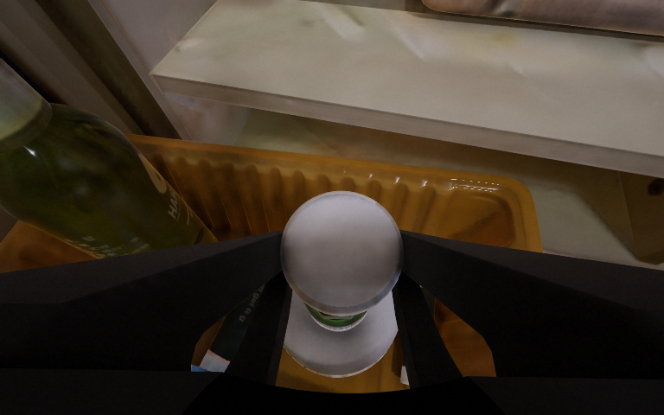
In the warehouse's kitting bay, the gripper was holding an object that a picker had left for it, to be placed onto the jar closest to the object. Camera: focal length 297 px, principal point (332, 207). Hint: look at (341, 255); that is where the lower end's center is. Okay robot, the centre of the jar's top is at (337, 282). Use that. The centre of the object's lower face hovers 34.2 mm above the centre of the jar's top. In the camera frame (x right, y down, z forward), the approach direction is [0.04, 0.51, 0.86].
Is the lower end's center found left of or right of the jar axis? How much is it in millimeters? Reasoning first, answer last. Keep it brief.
Lower end at (341, 255), jar at (337, 282)
Gap along the axis ≈ 34.2 mm
Pushed straight on, it lands at (342, 288)
Its miss has a component of 4.7 px right
Scale that way ≈ 2.63 px/mm
Offset = 4.7 / 2.63 = 1.8 mm
Answer: Right, 1.8 mm
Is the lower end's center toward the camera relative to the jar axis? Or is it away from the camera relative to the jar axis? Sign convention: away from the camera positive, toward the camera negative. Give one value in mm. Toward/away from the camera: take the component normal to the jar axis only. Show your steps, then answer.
Lower end at (341, 255), jar at (337, 282)
Gap along the axis ≈ 34.2 mm
Pushed straight on, it lands at (342, 288)
Its miss has a component of 6.3 px toward the camera
Scale that way ≈ 2.62 px/mm
Offset = 6.3 / 2.62 = 2.4 mm
Answer: -2.4
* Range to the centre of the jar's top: 11.7 cm
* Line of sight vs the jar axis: 16°
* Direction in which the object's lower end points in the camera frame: [0.03, 0.40, 0.92]
